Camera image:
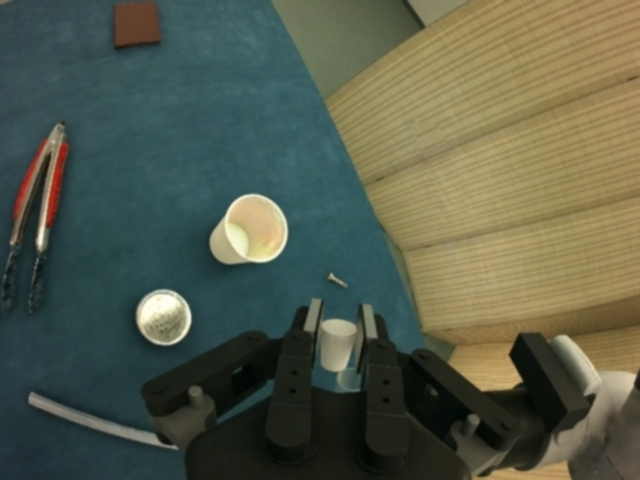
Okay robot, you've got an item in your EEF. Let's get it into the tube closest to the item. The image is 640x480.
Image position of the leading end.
[333, 365]
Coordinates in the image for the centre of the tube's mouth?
[352, 378]
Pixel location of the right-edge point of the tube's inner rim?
[367, 380]
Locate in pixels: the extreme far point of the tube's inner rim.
[354, 368]
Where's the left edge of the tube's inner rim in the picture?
[338, 376]
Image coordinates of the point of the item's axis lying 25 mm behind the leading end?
[339, 328]
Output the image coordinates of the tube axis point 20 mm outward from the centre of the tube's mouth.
[357, 356]
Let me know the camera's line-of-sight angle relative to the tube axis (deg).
43°
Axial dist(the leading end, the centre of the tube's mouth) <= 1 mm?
No
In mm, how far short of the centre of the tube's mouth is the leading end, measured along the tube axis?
16.7 mm
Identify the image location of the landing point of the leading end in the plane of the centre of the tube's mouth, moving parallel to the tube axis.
[330, 383]
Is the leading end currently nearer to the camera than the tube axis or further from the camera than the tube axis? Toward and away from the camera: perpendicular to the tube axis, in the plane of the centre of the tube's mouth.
Nearer
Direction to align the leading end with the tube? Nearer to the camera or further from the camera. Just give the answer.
Further
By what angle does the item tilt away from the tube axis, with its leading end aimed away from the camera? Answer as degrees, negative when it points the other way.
-12
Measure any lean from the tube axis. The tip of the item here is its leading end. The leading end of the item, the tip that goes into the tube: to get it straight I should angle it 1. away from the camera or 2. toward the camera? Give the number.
1
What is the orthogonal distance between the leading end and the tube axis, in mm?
15.2 mm
